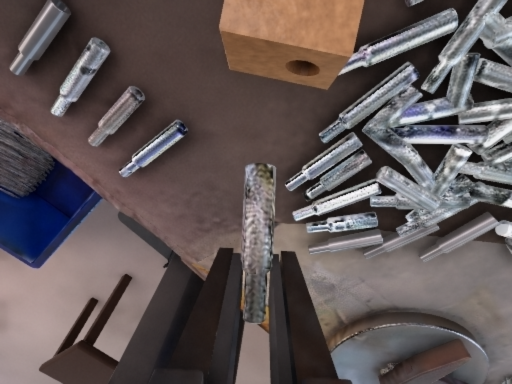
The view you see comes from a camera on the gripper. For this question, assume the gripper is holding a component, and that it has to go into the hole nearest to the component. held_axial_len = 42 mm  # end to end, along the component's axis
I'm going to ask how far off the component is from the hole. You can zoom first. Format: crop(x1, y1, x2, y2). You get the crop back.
crop(160, 30, 430, 300)
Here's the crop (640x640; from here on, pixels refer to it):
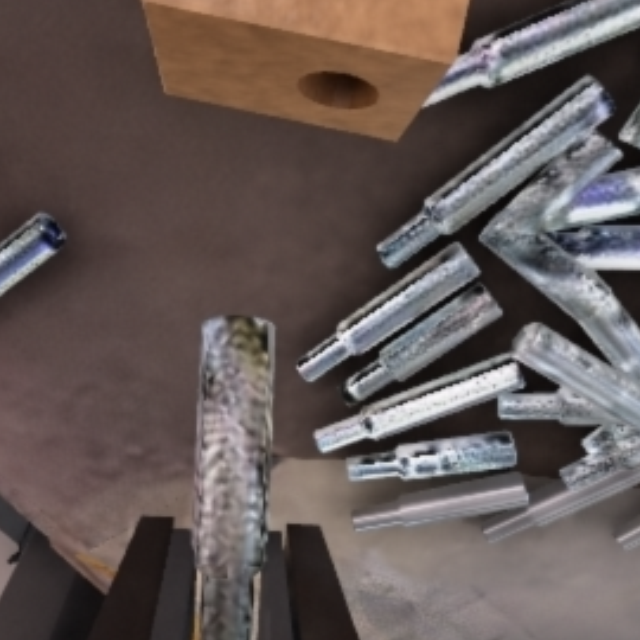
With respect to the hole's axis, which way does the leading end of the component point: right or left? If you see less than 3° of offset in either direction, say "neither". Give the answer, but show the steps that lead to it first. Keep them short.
Leading end at (238, 323)
30 mm back along its center line: (227, 578)
If it were straight, that would be at (188, 563)
The difference has a component of 41.5 px right
At about 8.42 px/mm, that's 41.5 / 8.42 = 4.9 mm
Its rear end leans asin(4.9 / 30) = 9° that way, so its leading end points left
Answer: Left
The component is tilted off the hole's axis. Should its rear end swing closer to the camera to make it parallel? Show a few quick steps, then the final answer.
If it were straight, the component would be seen about 87° from end-on
It's seen about 77° from end-on
Its rear end leans 87 - 77 = 10° closer to the camera, so its leading end points farther from the camera
Answer: No
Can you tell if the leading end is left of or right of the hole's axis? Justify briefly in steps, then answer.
Leading end at (238, 323), hole at (337, 91)
Gap along the axis ≈ 29.0 mm
Pushed straight in, it lands at (287, 87)
Its miss has a component of 49.7 px left
Scale that way ≈ 8.43 px/mm
Offset = 49.7 / 8.43 = 5.9 mm
Answer: Left
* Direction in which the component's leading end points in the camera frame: [0.04, -0.99, 0.14]
